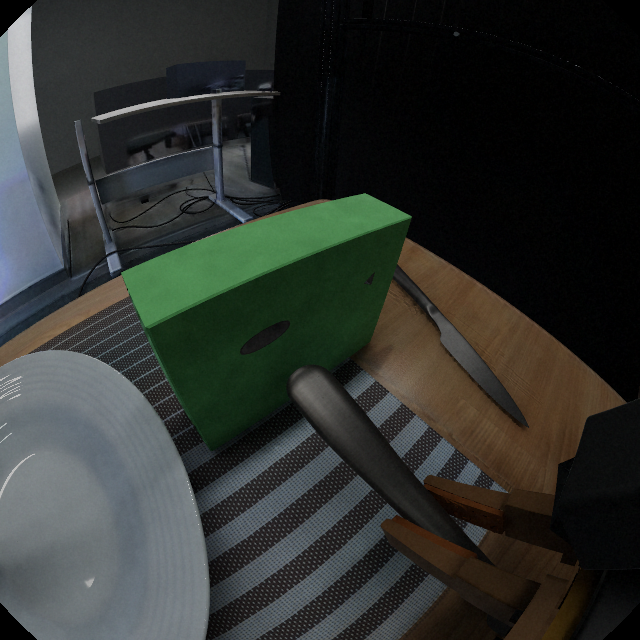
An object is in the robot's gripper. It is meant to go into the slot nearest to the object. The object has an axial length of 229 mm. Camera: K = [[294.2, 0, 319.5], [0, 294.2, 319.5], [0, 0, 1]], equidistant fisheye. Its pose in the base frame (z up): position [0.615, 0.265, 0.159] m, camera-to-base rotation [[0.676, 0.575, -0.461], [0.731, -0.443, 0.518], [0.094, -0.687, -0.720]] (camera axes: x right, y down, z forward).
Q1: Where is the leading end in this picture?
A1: (297, 369)
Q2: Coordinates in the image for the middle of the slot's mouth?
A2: (266, 337)
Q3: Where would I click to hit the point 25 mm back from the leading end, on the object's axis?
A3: (339, 419)
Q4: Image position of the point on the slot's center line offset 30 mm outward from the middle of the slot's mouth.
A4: (317, 389)
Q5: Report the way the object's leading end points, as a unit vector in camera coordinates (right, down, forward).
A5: [-0.62, -0.68, 0.38]
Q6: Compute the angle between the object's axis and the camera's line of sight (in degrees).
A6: 72°
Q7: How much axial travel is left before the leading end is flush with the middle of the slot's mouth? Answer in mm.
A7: 17 mm
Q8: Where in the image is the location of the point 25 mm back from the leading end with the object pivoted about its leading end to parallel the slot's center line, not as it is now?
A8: (343, 414)
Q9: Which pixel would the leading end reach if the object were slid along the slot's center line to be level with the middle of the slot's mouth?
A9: (271, 342)
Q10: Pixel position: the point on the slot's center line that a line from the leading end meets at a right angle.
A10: (292, 365)
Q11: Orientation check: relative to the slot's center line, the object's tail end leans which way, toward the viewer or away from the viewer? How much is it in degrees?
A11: Away, 6°
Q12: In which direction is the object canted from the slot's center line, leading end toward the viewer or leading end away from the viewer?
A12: Toward
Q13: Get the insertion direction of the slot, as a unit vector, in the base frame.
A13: [-1.00, 0.00, 0.00]
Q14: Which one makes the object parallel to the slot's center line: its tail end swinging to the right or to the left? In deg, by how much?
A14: Right, 6°
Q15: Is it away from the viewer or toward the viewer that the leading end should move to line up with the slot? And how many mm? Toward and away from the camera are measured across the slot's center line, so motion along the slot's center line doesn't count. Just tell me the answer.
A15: Toward, 6 mm
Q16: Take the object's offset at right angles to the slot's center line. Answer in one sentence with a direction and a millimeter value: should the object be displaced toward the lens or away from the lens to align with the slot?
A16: It should be displaced 6 mm toward the lens.
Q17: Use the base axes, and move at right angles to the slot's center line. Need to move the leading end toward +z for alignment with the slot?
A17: Yes
